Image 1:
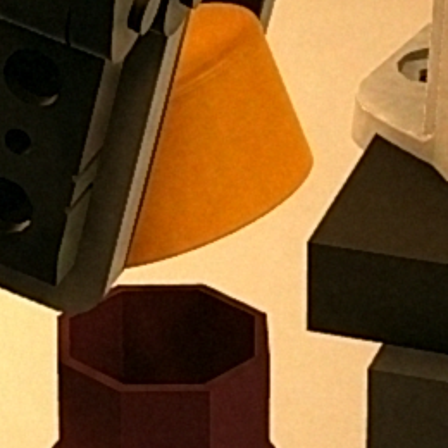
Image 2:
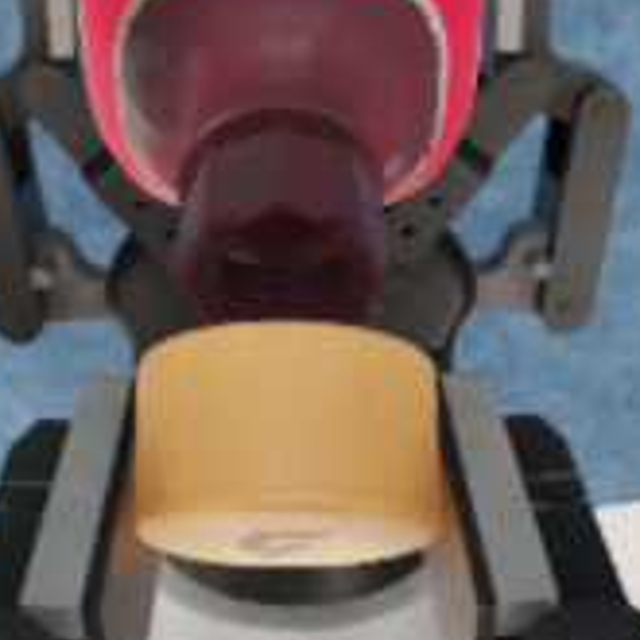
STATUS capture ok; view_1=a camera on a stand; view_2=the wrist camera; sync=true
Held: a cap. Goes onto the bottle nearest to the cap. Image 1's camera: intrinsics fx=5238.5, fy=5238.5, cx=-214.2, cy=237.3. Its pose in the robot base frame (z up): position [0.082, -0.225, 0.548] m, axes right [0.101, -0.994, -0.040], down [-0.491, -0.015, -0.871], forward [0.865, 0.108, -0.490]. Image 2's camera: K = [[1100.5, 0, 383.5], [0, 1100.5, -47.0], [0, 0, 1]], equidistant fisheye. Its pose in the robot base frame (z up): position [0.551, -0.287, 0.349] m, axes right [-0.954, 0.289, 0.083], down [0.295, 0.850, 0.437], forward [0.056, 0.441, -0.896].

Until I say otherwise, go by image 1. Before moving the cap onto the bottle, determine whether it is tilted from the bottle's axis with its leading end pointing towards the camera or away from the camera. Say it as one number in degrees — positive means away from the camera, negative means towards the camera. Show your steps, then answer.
If it were straight, the cap would be seen about 61° from end-on
It's seen about 71° from end-on
Its tail end leans 71 - 61 = 10° away from the camera, so its leading end points towards the camera
Final answer: -10
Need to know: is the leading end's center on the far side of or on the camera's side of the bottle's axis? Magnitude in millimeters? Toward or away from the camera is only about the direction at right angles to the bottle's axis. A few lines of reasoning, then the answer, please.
Image 1: leading end at [182, 207], bottle at [162, 336]
Image 2: leading end at [286, 375], bottle at [282, 283]
Let g be the gap along the axis, d the offset away from image 1's camera, and s the offset to the right in image 1
s ≈ 2.2 mm
In image 1 it looks 14.0 mm out along the axis: 0.86 g + 0.51 d = 14.0
In image 2 it looks 0.2 mm across the axis (right is positive): -0.93 d - 0.37 s = 0.2
Solving: g = 16.9 mm, d = -1.1 mm
Final answer: camera's side, 1.1 mm
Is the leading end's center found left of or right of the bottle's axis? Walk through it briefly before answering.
Leading end at [182, 207], bottle at [162, 336]
Gap along the axis ≈ 16.9 mm
Pushed straight on, it lands at [182, 341]
Its miss has a component of 20.1 px right
Scale that way ≈ 9.11 px/mm
Offset = 20.1 / 9.11 = 2.2 mm
Final answer: right
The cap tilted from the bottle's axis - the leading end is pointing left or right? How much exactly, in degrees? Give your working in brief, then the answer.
Leading end at [182, 207]
10 mm back along its center line: [150, 125]
If it were straight, that would be at [182, 126]
The difference has a component of 31.6 px left
At about 9.32 px/mm, that's 31.6 / 9.32 = 3.4 mm
Its tail end leans asin(3.4 / 10) = 20° that way, so its leading end points right
Final answer: right, 20 degrees
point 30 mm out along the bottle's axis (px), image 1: [161, 95]
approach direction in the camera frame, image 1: [0.04, 0.87, 0.49]
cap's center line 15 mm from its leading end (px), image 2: [287, 515]
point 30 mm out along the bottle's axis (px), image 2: [286, 490]
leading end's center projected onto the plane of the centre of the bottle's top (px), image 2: [284, 267]
